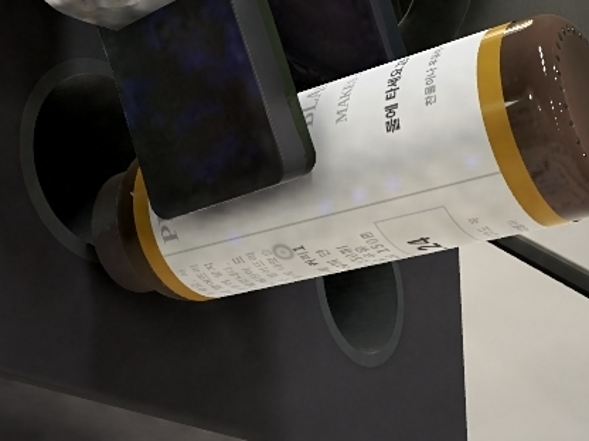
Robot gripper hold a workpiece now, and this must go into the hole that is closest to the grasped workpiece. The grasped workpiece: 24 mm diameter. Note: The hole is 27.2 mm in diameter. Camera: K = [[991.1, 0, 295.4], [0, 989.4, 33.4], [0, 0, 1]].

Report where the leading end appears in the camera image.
x=136, y=231

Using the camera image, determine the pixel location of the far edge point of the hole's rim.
x=161, y=145

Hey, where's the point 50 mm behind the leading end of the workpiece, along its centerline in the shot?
x=425, y=152

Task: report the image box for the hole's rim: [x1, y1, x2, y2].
[33, 73, 165, 247]

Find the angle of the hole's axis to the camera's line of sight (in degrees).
45 deg

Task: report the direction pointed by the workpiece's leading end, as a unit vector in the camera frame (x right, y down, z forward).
[-0.80, 0.30, 0.52]

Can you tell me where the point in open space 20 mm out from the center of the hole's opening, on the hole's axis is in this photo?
x=202, y=128

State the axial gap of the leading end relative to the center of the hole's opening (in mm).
2.7 mm

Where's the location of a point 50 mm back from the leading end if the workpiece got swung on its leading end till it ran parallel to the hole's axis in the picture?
x=425, y=159

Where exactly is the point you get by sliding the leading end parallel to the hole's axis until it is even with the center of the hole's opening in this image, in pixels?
x=123, y=234

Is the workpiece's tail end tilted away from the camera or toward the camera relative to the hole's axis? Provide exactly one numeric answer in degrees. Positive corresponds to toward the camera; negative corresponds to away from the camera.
-1

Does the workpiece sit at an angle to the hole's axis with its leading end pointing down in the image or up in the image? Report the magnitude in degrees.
Down, 1 deg

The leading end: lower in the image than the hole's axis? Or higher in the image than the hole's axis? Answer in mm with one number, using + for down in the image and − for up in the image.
11.9

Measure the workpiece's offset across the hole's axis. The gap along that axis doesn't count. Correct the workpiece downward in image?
No

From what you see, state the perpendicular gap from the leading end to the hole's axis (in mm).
11.9 mm

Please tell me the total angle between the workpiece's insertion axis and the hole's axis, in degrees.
1 deg
